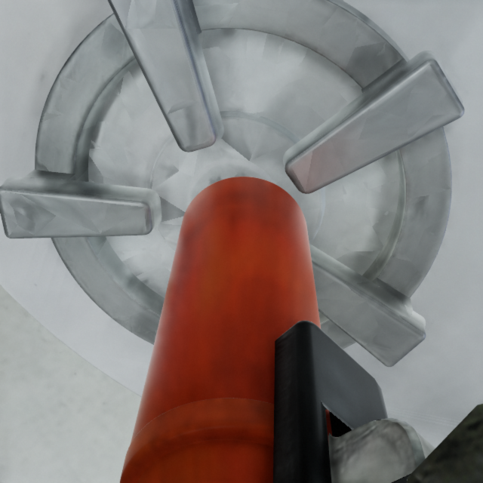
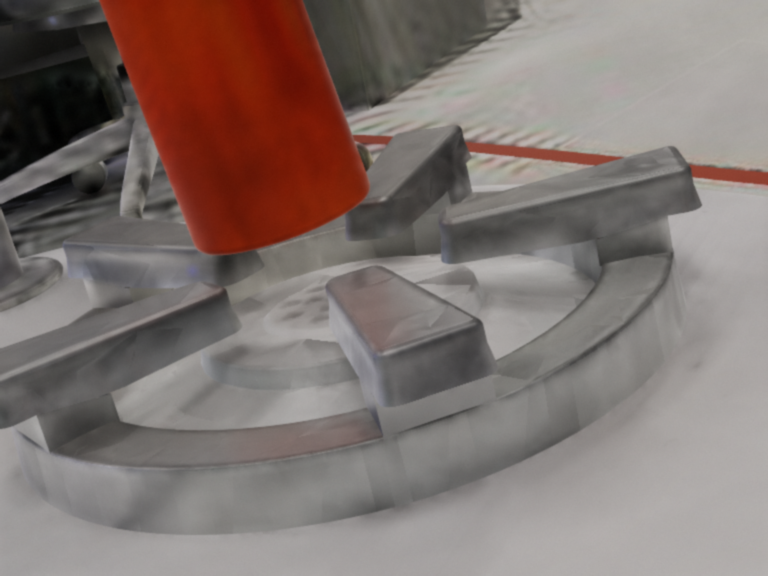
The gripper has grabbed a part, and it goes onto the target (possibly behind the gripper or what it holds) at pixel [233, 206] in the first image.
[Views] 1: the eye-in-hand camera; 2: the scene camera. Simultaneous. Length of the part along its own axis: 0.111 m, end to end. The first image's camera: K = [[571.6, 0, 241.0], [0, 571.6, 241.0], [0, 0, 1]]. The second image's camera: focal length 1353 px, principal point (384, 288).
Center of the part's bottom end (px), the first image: (244, 233)
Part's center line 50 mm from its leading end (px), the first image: (235, 344)
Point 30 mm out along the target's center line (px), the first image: (216, 250)
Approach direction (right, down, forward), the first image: [0.14, -0.45, 0.88]
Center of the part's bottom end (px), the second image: (284, 219)
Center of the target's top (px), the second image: (335, 298)
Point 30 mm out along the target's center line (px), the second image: (297, 153)
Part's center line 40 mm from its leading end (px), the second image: (212, 20)
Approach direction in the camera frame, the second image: [0.22, 0.92, 0.33]
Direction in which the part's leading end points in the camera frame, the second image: [0.31, 0.90, 0.29]
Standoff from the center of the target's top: 17.7 mm
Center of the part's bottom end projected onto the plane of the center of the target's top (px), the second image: (306, 303)
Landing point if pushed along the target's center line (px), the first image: (251, 208)

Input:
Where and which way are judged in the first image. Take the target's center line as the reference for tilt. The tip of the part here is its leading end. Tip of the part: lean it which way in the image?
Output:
Right

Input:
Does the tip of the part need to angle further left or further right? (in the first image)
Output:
Further right

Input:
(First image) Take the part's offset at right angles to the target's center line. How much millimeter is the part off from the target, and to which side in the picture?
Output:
5.7 mm to the right

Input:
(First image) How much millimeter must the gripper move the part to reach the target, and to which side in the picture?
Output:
5.7 mm to the left
